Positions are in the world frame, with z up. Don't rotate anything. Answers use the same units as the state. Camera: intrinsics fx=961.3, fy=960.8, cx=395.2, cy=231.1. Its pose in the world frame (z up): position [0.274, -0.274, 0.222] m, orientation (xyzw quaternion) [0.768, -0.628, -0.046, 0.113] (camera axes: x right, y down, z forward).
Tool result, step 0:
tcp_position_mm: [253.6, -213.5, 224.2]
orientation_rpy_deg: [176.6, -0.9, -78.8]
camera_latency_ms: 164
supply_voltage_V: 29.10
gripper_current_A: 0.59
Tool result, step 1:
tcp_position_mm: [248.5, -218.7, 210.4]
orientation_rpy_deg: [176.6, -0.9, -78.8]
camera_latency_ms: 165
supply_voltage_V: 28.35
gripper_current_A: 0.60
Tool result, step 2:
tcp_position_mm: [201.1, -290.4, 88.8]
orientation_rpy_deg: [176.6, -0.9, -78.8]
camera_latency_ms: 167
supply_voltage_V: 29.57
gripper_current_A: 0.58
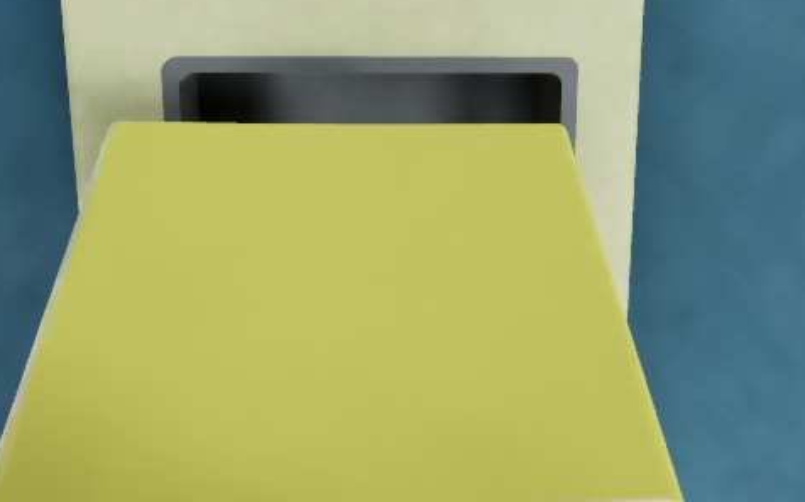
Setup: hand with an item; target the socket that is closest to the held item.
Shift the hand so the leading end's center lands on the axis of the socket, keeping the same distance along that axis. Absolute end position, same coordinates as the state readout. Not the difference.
[201.7, -297.5, 88.8]
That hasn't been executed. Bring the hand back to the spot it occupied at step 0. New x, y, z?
[253.6, -213.5, 224.2]
